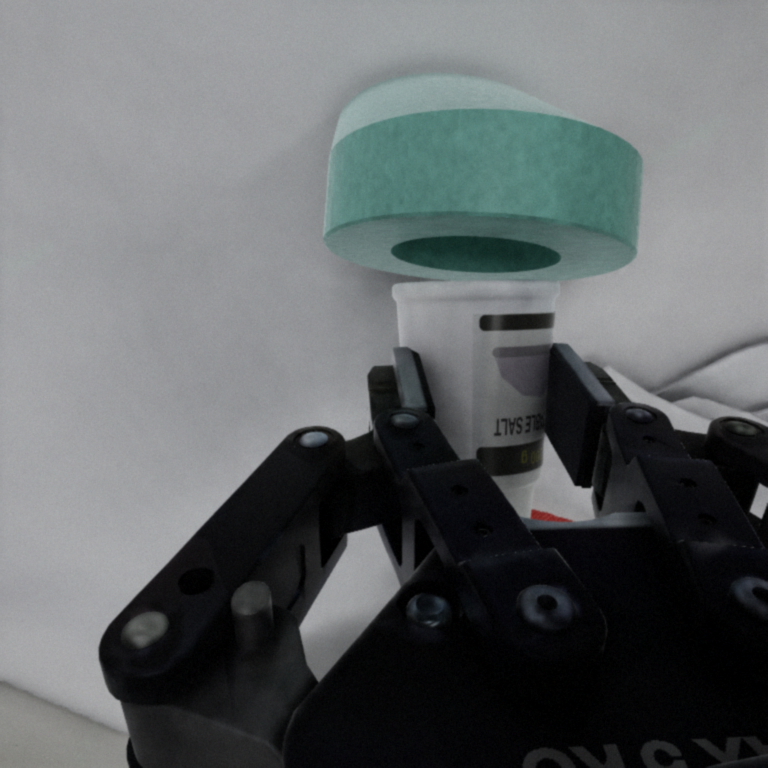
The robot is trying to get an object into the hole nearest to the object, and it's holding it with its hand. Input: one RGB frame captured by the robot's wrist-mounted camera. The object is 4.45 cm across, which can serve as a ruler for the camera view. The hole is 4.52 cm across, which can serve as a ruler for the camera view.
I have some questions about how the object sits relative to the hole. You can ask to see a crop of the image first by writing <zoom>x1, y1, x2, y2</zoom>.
<zoom>310, 170, 640, 500</zoom>
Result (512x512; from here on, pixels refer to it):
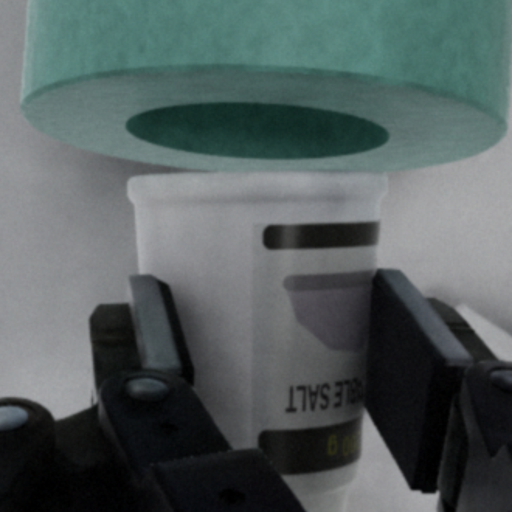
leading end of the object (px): [255, 171]
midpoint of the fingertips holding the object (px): [253, 325]
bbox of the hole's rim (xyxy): [125, 102, 389, 159]
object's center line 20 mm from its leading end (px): [253, 286]
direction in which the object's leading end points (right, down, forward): [-0.01, -0.99, -0.15]
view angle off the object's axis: 89°
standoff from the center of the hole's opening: 6.4 mm
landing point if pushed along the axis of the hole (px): [258, 135]
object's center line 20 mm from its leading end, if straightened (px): [246, 287]
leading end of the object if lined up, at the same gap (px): [251, 171]

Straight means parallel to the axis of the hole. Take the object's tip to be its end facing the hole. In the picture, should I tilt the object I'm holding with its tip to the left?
No

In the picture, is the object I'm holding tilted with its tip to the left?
Yes

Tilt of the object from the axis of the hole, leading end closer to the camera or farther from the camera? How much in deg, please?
9° closer
